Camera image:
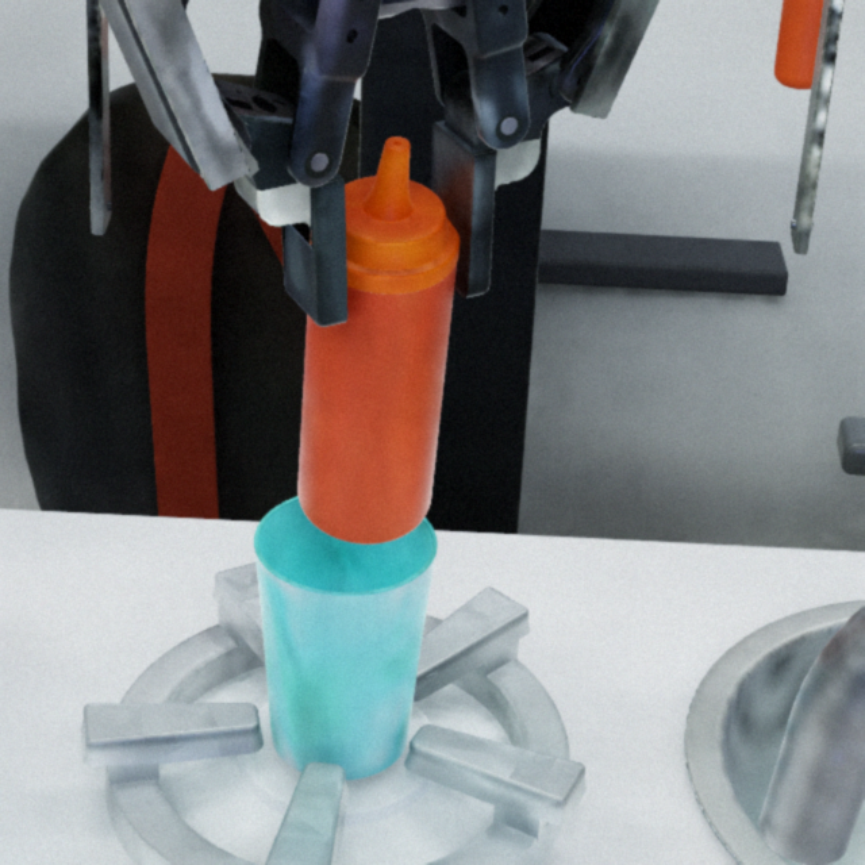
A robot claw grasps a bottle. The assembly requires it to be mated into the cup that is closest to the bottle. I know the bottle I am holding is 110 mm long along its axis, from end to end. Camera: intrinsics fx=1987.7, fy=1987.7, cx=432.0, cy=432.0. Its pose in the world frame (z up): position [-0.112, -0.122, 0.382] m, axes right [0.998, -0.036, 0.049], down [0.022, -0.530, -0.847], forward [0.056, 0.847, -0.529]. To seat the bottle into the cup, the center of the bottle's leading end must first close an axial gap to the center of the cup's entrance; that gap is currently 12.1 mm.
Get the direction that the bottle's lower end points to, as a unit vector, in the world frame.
[-0.03, 0.25, -0.97]

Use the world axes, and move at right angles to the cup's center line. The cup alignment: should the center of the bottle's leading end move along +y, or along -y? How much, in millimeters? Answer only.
2.7 mm -y

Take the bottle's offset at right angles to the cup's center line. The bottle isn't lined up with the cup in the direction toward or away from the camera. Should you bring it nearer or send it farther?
Nearer

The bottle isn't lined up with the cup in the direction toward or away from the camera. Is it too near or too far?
Too far

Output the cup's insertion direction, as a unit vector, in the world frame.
[0.00, 0.00, -1.00]

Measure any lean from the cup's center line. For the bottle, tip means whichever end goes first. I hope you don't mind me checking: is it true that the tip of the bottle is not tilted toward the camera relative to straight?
Yes
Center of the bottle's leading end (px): [364, 496]
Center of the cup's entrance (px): [346, 539]
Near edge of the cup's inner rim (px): [344, 592]
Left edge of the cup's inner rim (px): [258, 537]
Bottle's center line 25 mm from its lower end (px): [370, 430]
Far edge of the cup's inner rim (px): [348, 491]
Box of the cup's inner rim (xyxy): [258, 491, 432, 592]
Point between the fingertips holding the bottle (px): [386, 293]
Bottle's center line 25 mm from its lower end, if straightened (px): [367, 414]
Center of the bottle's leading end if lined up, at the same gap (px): [347, 501]
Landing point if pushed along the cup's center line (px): [362, 534]
